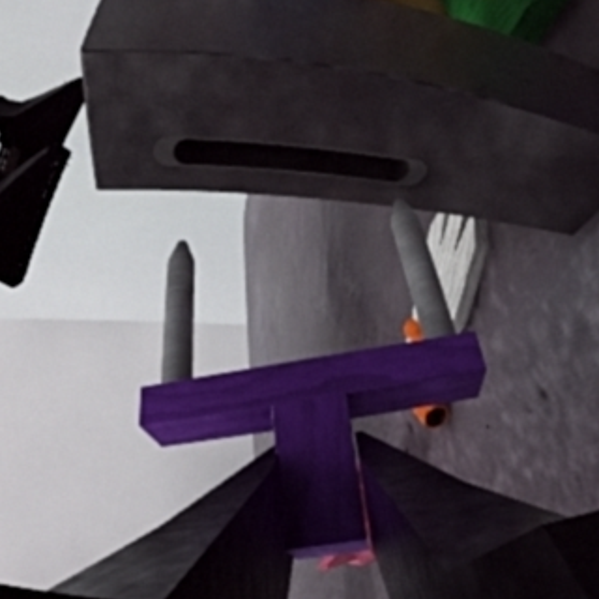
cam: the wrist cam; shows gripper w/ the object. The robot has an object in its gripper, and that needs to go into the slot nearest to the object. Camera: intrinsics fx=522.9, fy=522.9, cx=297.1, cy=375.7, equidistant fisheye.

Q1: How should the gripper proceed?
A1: Swing the object's tail end 8 degrees away from the viewer, pivoting on its leading end. Twist it 21 degrees clockwise, as seen from its tail end. Move the object 4 mm to the right and 2 mm toward the viewer. Then slide it straight in.
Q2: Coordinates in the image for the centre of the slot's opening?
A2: (296, 159)
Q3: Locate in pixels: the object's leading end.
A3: (288, 220)
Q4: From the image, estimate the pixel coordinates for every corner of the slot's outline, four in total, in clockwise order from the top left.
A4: (173, 138), (414, 161), (402, 183), (172, 164)
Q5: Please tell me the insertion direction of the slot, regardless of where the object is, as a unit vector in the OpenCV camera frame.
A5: [-0.08, -0.93, 0.36]
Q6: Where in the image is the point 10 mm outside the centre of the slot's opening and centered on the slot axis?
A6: (299, 186)
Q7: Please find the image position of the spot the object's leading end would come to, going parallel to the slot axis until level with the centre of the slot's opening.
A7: (283, 166)
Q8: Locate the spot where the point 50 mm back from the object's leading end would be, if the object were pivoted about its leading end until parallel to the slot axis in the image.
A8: (306, 412)
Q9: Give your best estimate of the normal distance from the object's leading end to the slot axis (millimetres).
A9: 4 mm
